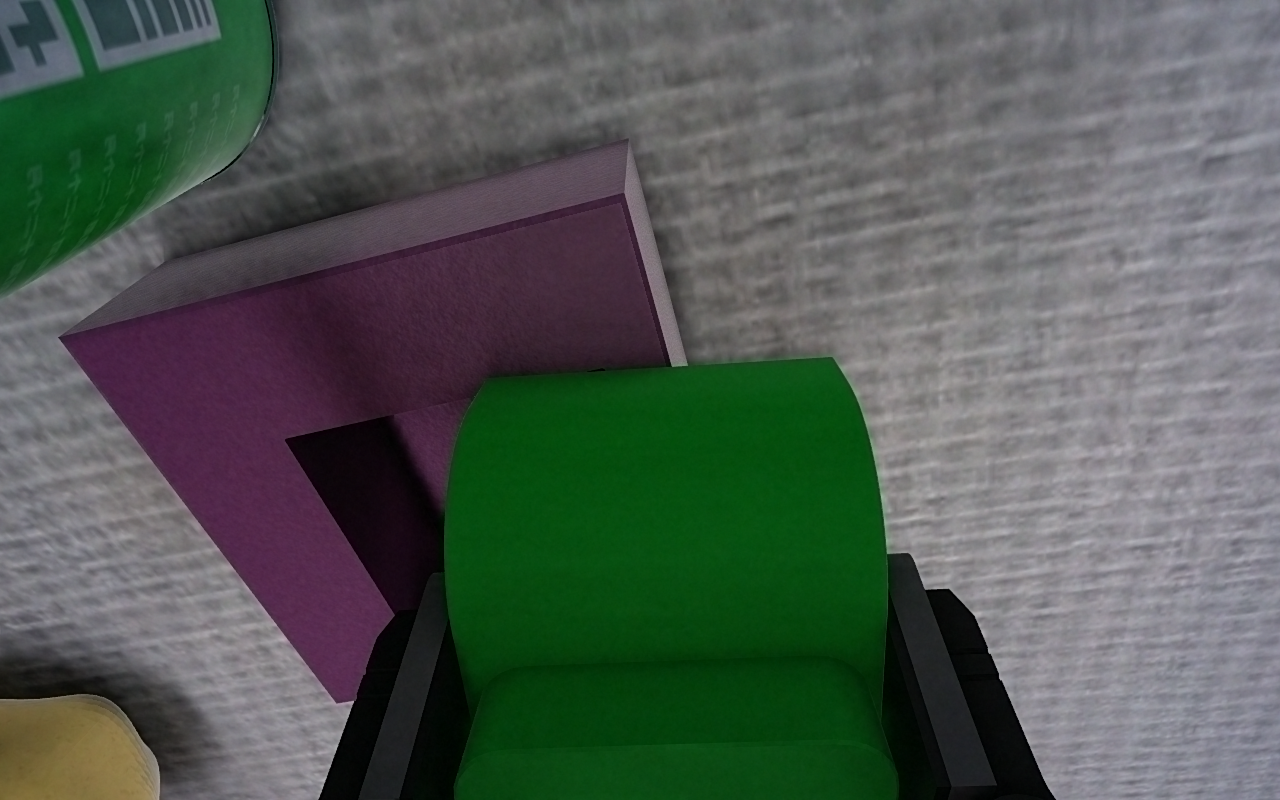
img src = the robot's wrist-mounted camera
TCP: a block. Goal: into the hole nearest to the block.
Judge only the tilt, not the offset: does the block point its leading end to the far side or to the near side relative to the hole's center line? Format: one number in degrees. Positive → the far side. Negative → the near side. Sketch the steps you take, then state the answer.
If it were straight, the block would be seen about 41° from end-on
It's seen about 31° from end-on
Its back end leans 41 - 31 = 10° to the near side, so its leading end points to the far side
=> 10

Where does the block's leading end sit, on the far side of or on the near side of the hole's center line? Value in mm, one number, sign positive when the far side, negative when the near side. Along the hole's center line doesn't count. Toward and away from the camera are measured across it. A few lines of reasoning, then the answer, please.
Leading end at (668, 512), hole at (496, 525)
Gap along the axis ≈ 5.8 mm
Pushed straight in, it lands at (667, 492)
Its miss has a component of 50.0 px to the near side
Scale that way ≈ 3.85 px/mm
Offset = 50.0 / 3.85 = 13.0 mm
=> -13.0

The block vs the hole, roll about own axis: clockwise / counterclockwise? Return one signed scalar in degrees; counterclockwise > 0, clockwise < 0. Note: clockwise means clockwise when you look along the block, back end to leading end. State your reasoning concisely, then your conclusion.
Across its leading end, its midline runs from (509, 520) to (831, 504)
Matched to the hole, that would run from (515, 543) to (829, 479)
So it's rolled about 10° clockwise
=> -10

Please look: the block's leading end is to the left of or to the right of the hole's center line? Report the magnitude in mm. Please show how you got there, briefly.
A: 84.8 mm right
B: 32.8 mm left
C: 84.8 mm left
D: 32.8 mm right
Leading end at (668, 512), hole at (496, 525)
Gap along the axis ≈ 5.8 mm
Pushed straight in, it lands at (667, 492)
Its miss has a component of 165.8 px right
Scale that way ≈ 5.06 px/mm
Offset = 165.8 / 5.06 = 32.8 mm
=> D

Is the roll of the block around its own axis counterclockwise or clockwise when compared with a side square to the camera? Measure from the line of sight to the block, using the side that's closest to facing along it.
Counterclockwise

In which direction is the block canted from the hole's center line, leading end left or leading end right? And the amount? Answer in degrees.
Right, 3 degrees

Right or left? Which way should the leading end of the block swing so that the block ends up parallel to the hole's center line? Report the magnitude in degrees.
Left, 3 degrees
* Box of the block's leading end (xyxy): [485, 356, 834, 641]
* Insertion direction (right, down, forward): [0.01, -0.54, 0.84]
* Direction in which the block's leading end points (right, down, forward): [0.03, -0.39, 0.92]
